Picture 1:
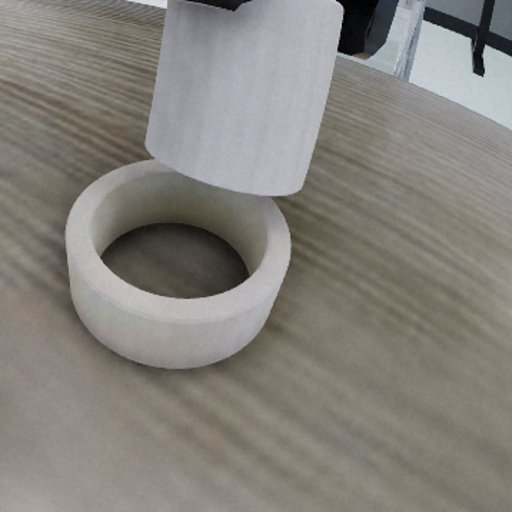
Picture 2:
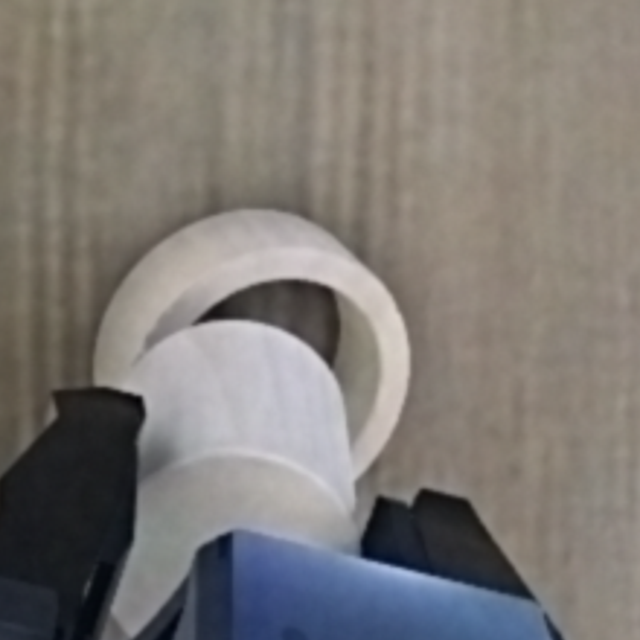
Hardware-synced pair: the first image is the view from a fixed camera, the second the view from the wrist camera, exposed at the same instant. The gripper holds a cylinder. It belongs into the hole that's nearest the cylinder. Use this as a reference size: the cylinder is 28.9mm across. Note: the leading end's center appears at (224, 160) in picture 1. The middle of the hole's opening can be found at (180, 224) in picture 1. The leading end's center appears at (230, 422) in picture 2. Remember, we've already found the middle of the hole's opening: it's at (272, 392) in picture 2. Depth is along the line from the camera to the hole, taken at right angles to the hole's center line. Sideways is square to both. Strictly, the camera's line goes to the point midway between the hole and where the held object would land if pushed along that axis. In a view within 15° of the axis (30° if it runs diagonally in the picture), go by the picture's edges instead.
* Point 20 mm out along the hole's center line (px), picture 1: (190, 126)
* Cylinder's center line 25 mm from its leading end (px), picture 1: (253, 16)
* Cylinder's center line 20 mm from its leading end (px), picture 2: (230, 513)
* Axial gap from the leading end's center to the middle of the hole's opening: 9.6 mm
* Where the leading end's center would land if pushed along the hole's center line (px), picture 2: (205, 388)
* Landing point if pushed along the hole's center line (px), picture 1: (217, 202)
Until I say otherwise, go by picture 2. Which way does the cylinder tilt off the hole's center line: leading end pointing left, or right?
Right
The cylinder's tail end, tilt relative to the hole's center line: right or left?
Left
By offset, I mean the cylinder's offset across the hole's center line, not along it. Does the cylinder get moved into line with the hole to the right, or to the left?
right
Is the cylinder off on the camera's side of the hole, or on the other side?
the camera's side
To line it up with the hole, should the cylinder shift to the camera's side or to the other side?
the other side
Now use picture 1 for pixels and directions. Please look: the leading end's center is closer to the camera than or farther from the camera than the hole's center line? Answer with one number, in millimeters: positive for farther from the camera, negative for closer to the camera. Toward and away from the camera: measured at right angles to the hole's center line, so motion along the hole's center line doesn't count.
7.3
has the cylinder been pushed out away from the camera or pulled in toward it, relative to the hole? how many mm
pushed out away from the camera, 7.3 mm
